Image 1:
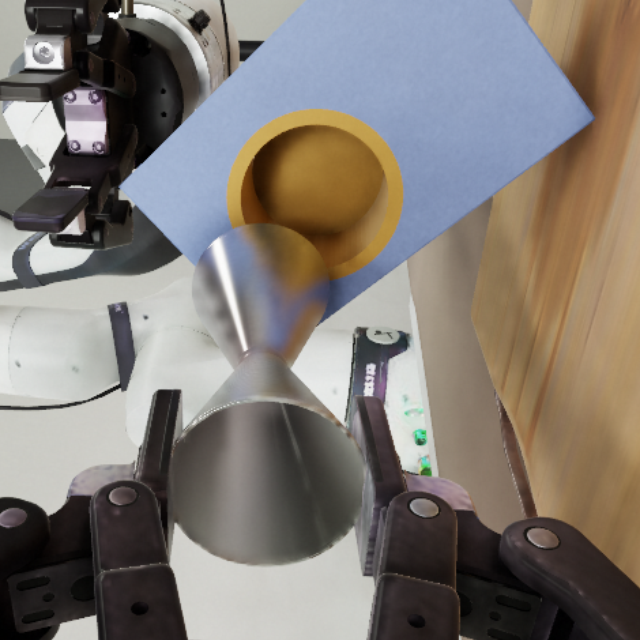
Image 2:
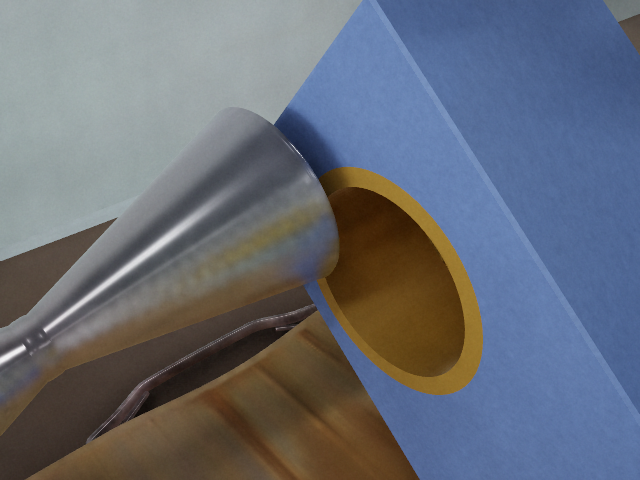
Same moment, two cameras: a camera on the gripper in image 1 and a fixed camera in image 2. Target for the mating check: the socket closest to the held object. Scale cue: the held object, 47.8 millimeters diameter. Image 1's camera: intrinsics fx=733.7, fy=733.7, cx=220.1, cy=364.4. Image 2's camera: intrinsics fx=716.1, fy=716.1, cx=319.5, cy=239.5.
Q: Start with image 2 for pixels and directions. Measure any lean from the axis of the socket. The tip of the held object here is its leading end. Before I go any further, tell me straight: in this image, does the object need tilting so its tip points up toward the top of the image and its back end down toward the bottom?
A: No
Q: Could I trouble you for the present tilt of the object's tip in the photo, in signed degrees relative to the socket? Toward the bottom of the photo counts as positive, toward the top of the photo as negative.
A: -6°
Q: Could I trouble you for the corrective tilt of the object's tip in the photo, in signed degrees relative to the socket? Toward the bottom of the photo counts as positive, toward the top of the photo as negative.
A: +6°
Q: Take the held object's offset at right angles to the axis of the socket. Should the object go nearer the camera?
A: Yes
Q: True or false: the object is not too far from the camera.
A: False
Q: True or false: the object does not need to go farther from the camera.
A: True
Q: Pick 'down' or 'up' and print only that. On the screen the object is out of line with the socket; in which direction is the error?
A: up
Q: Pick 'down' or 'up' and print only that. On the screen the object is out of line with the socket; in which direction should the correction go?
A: down
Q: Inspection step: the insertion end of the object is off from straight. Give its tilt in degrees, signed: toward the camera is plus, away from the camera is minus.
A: 2°
